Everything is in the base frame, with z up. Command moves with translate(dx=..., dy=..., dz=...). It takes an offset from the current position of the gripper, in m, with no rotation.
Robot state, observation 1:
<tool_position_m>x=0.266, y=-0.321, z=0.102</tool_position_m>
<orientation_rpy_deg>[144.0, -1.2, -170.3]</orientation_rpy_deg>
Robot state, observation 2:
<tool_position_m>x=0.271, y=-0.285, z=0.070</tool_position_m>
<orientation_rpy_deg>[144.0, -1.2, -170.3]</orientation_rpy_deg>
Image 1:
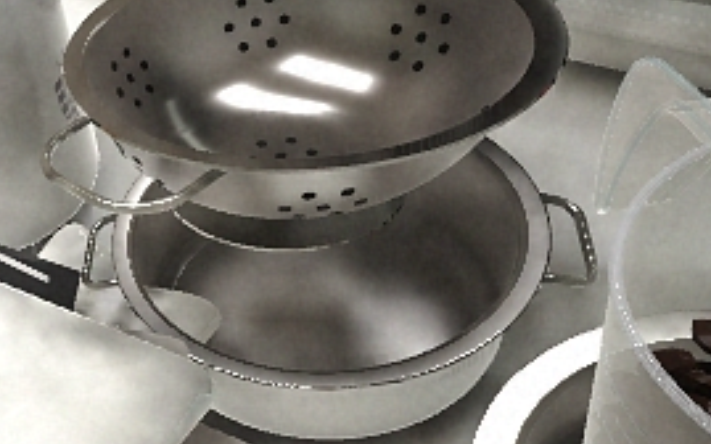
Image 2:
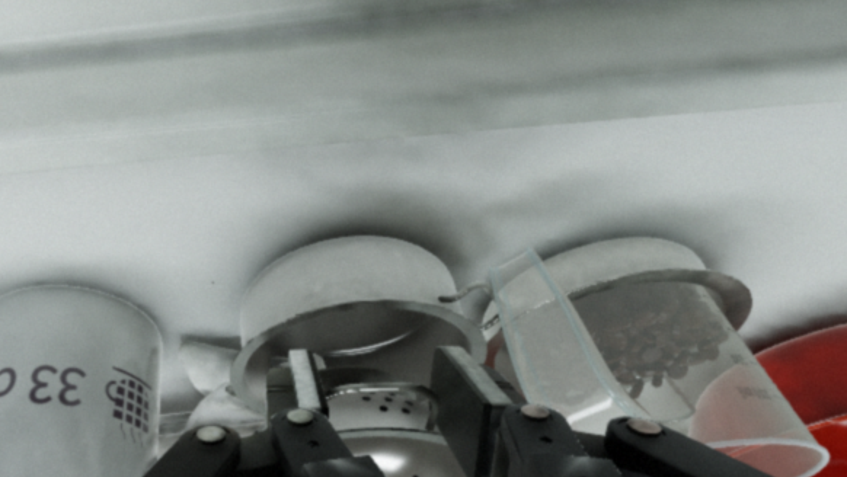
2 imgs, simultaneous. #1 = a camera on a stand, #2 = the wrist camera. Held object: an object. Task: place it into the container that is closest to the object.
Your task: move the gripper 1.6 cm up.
translate(dx=0.000, dy=0.000, dz=0.016)
